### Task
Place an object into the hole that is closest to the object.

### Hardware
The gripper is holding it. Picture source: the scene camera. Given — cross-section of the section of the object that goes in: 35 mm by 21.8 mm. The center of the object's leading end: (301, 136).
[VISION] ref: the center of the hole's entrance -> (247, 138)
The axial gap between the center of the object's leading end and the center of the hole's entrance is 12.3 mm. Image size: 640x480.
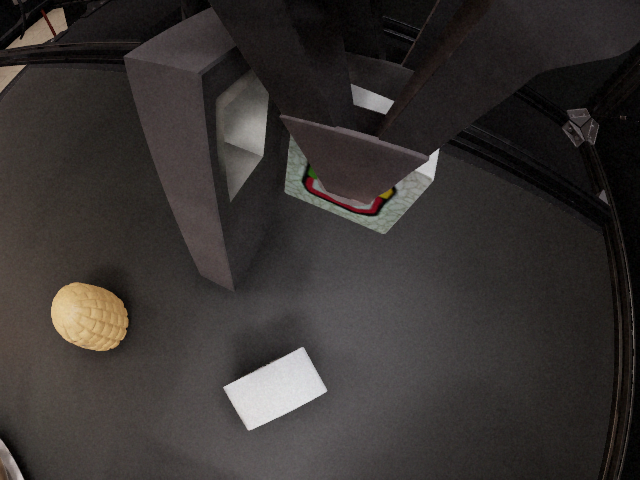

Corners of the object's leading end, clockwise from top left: (322, 72), (307, 148), (283, 192), (291, 118)
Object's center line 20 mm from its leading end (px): (363, 162)
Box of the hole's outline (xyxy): [221, 64, 272, 204]
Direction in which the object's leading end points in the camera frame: [-0.92, -0.39, -0.01]
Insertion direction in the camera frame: [-0.91, -0.41, 0.01]
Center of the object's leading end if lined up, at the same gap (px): (286, 153)
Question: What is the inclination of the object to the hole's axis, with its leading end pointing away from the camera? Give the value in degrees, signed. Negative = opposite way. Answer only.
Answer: -1
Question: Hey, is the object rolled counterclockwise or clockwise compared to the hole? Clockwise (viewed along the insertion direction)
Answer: Counterclockwise
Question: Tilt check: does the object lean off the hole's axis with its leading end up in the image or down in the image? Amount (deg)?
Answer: 1 degree down
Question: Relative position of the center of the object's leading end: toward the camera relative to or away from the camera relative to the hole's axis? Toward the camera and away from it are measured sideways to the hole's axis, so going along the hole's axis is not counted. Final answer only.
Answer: Away
